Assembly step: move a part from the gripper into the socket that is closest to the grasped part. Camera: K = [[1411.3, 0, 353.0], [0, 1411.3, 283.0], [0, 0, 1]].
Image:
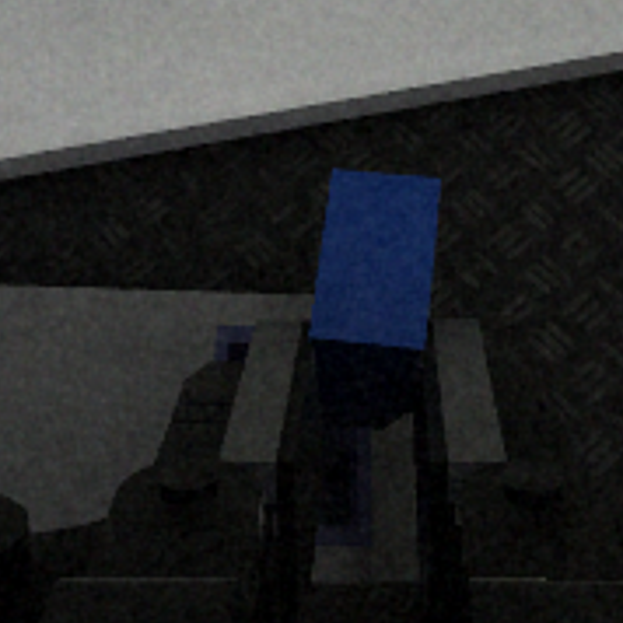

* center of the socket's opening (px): (291, 431)
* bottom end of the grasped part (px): (375, 365)
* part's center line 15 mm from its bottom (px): (375, 309)
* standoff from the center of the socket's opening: 20.0 mm
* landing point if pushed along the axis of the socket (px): (360, 435)
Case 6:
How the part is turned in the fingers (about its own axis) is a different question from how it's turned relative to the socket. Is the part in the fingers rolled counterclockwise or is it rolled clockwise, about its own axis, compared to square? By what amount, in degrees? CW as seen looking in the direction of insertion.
6° clockwise
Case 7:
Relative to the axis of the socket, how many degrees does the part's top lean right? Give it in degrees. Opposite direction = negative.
-5
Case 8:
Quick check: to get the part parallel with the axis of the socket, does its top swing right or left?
right
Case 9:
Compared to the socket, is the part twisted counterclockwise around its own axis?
no
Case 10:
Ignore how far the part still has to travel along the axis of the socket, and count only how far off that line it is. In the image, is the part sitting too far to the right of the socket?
Yes
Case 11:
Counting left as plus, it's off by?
-9.3 mm
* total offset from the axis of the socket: 9.4 mm
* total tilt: 6°
